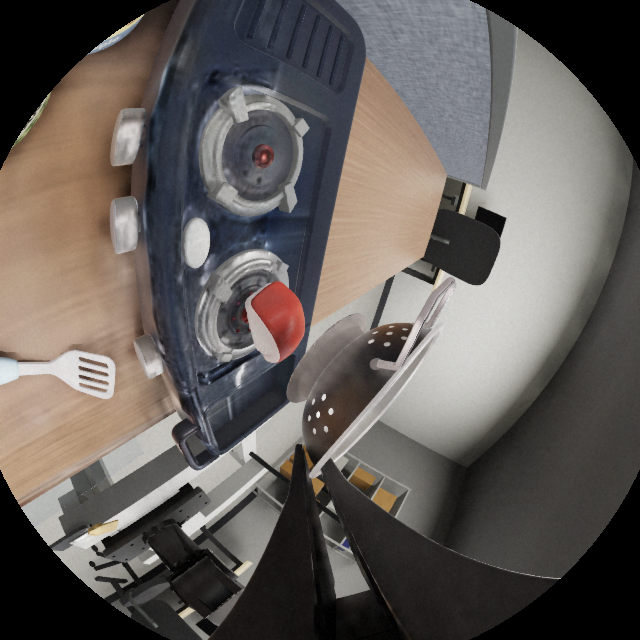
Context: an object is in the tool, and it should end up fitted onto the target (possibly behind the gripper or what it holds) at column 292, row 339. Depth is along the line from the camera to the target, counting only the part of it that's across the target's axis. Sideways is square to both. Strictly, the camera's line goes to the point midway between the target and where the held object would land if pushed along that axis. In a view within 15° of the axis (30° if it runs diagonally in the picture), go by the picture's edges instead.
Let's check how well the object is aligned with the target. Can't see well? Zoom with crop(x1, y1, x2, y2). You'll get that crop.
crop(240, 270, 440, 470)
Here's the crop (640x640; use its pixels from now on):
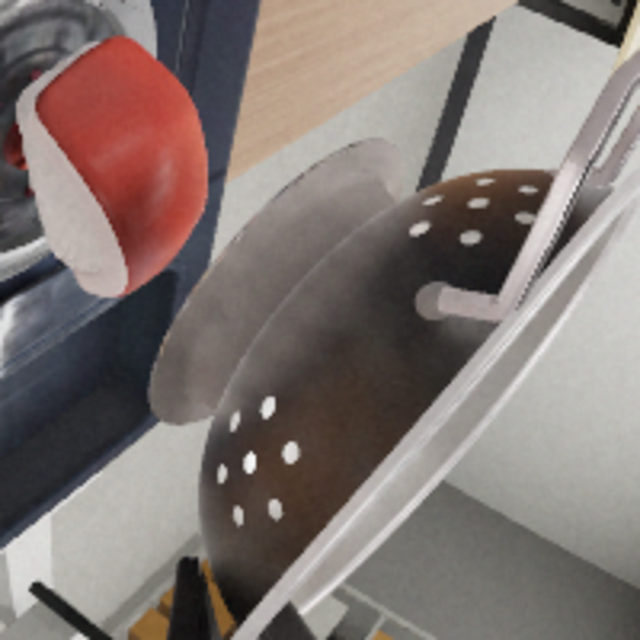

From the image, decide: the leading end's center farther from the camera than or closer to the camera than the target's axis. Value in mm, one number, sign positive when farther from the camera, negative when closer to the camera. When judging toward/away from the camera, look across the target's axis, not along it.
-8.0

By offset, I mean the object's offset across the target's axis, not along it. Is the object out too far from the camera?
No

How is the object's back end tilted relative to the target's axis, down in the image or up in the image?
down

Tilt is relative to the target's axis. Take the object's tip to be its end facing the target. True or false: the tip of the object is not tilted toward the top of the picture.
False

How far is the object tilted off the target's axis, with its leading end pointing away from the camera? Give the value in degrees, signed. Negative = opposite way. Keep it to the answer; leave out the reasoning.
1.8

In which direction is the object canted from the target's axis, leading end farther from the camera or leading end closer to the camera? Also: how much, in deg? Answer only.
1.8 degrees farther

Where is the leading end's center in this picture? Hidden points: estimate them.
[284, 288]

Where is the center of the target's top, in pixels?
[167, 223]

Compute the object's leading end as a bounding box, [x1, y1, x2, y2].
[145, 136, 401, 421]

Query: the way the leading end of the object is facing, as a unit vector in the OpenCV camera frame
[-0.70, -0.55, 0.46]

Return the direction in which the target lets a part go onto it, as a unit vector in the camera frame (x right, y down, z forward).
[-0.80, -0.43, 0.42]

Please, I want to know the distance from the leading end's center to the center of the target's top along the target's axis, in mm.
29.6

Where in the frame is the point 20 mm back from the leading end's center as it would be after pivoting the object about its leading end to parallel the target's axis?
[386, 348]

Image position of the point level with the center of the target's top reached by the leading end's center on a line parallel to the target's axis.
[152, 208]

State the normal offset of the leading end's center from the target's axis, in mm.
8.1
